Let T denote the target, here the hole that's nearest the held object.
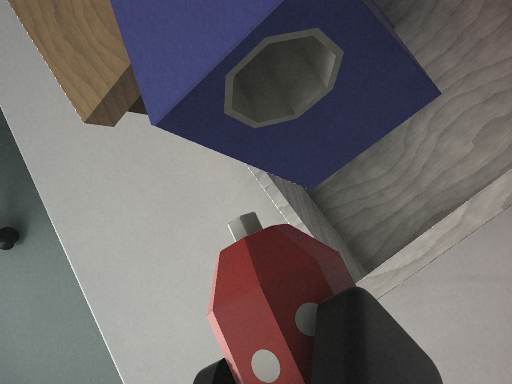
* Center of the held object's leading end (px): (241, 218)
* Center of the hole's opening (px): (283, 82)
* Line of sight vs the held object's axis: 78°
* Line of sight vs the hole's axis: 51°
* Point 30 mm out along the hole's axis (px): (344, 196)
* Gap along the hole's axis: 30.4 mm
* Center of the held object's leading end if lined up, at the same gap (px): (345, 197)
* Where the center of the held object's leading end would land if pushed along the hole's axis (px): (189, 90)

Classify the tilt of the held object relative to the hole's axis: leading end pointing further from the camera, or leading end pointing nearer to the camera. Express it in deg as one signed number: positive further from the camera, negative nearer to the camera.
-16

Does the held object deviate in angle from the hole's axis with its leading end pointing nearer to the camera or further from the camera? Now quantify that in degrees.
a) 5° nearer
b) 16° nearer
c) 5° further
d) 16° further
b

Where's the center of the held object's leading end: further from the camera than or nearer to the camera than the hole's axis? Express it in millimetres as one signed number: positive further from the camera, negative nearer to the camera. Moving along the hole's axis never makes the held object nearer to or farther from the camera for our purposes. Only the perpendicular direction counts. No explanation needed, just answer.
-10.3

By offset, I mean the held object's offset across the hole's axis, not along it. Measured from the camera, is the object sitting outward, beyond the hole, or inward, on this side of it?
Inward

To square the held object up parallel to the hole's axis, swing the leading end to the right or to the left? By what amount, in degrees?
1° right

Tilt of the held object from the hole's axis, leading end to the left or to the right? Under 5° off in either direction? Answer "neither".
neither

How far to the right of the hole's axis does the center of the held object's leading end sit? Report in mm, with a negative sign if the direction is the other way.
-18.0

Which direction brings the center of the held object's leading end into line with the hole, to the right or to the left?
Right
